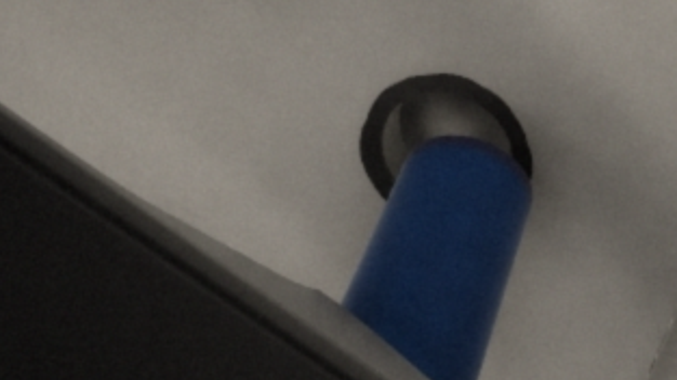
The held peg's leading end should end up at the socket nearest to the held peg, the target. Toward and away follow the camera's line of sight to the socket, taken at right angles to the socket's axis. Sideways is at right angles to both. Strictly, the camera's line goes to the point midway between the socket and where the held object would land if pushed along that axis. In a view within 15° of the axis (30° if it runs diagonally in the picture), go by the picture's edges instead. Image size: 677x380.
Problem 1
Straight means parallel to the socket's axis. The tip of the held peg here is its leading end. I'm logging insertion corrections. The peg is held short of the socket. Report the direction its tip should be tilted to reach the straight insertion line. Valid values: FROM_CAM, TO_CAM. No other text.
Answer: FROM_CAM

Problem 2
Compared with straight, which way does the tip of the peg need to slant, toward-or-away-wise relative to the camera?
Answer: Away from the camera

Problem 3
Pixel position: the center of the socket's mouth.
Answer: (445, 155)

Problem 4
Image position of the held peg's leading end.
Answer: (467, 184)

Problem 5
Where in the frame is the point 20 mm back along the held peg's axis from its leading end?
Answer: (420, 308)

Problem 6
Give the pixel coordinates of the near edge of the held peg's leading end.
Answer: (495, 142)

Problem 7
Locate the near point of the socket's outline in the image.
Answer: (475, 101)

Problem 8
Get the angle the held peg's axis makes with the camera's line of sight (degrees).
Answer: 45°

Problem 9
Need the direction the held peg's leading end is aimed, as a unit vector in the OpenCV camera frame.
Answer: [0.30, -0.69, 0.66]

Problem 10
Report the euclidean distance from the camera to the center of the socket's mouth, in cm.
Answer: 12.5 cm

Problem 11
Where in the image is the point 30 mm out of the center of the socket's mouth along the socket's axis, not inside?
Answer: (363, 287)

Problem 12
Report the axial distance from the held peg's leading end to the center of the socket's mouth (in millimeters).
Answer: 4 mm

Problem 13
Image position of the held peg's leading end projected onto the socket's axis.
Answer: (435, 170)

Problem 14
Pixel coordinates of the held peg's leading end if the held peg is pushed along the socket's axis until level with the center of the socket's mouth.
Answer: (476, 168)
